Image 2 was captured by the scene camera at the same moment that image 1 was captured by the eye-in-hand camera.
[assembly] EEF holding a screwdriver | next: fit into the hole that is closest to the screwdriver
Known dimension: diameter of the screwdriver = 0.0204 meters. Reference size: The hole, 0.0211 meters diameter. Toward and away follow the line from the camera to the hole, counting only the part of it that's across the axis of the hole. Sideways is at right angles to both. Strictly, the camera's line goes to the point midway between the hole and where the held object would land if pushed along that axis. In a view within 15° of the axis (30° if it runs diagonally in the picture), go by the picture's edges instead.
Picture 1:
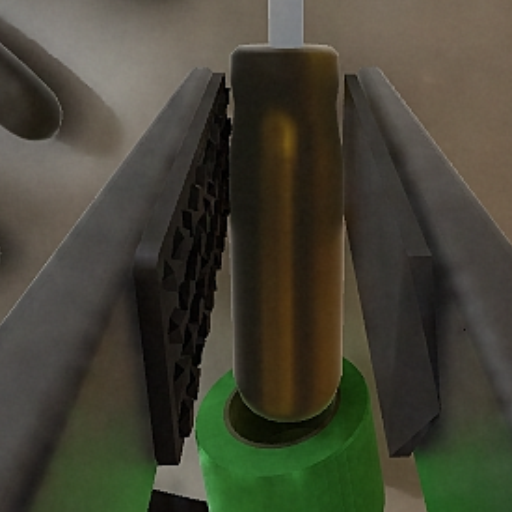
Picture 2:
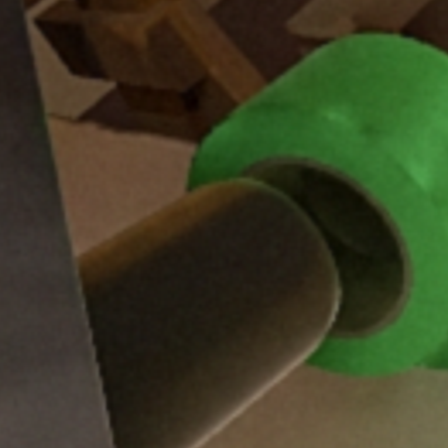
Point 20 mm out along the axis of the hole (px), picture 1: (265, 302)
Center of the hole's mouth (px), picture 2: (315, 250)
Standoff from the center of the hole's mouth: 3.2 mm
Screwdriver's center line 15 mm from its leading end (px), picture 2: (176, 323)
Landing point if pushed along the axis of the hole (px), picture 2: (296, 235)
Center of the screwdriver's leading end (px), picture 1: (287, 391)
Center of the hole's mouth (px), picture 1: (281, 400)
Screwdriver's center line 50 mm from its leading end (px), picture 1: (285, 133)
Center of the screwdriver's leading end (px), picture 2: (280, 250)

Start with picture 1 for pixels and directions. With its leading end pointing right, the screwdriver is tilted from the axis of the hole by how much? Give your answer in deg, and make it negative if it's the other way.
-8.1
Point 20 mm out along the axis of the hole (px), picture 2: (207, 362)
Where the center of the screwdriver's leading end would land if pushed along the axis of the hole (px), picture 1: (290, 406)

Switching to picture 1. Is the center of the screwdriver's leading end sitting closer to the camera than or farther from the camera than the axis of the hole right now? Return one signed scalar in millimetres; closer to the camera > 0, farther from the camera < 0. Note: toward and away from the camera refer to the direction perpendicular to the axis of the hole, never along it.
2.2

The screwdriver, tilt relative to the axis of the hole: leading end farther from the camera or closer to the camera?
Farther

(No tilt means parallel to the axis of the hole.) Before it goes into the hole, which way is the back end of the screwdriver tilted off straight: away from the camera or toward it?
The back end is tilted 5.2° toward the camera.
